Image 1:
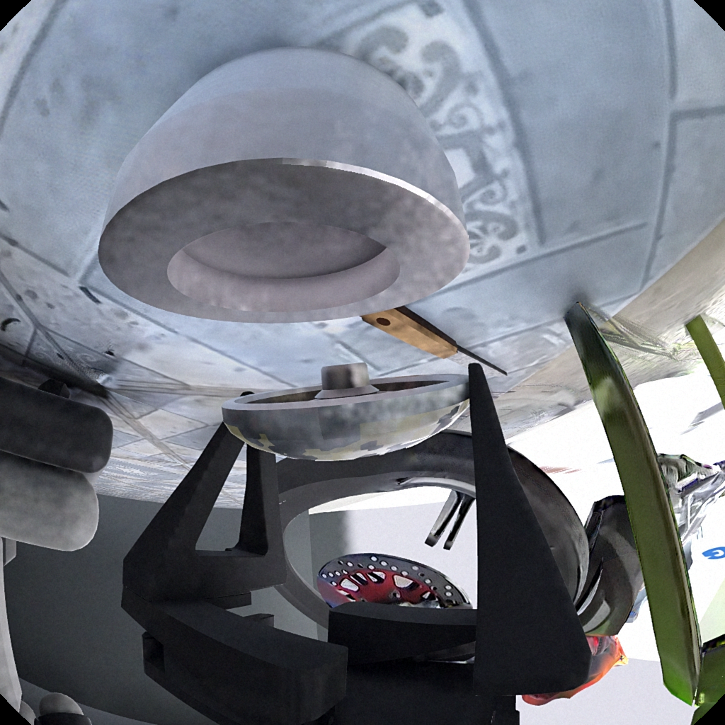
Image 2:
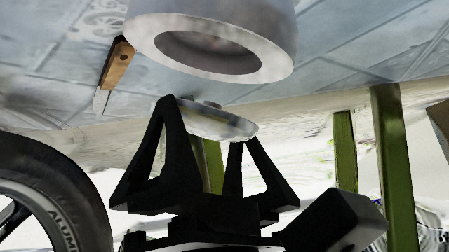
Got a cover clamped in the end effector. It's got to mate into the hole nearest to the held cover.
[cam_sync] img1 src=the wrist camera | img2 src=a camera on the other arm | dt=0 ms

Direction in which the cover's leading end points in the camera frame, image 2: [0.29, -0.95, 0.08]
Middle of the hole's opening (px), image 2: (207, 55)
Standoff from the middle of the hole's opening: 3.00 cm
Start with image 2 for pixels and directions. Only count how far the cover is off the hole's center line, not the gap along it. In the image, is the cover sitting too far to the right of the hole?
Yes
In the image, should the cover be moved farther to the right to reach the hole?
No
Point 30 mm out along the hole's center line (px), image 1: (284, 369)
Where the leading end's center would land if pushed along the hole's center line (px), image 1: (339, 273)
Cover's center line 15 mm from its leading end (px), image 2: (207, 122)
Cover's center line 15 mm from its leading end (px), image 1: (349, 412)
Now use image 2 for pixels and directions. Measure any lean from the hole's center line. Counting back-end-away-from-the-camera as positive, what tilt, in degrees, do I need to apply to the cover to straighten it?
-5 degrees
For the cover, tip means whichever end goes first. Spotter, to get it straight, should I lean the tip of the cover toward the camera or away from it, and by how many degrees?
Away from the camera, 5°
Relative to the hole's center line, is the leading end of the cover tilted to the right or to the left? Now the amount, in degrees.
4° right
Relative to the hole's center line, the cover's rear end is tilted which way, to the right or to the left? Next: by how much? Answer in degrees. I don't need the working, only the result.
4° left
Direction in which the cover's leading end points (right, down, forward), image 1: [-0.11, -0.99, 0.01]
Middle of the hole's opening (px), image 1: (283, 280)
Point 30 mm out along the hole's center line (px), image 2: (198, 95)
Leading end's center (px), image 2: (212, 103)
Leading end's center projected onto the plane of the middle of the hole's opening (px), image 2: (221, 65)
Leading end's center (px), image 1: (343, 364)
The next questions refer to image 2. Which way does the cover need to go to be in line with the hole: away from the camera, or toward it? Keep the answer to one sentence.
It needs to go toward the camera.
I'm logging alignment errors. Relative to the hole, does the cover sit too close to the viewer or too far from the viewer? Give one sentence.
It sits too far from the viewer.
